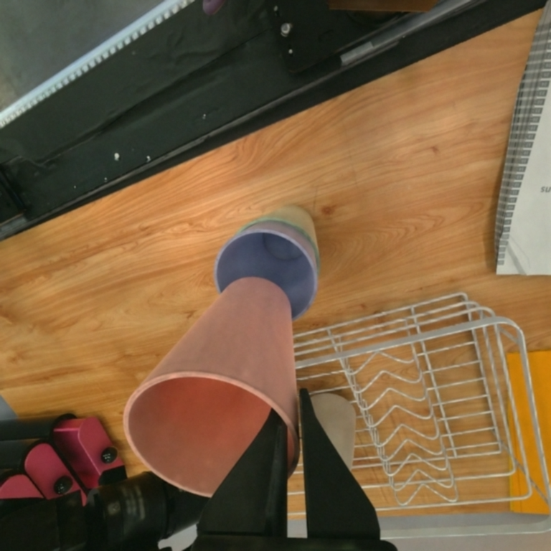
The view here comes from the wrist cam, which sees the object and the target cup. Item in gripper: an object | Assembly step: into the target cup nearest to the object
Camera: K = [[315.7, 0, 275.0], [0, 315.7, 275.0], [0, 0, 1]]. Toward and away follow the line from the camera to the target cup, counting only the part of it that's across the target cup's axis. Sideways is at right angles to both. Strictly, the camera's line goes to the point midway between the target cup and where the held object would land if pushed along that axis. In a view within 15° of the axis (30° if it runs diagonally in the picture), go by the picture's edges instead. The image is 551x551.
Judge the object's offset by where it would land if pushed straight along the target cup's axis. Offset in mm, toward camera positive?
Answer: -26 mm

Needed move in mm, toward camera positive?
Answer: 26 mm

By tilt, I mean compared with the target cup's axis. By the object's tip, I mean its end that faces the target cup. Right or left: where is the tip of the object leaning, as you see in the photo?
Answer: left
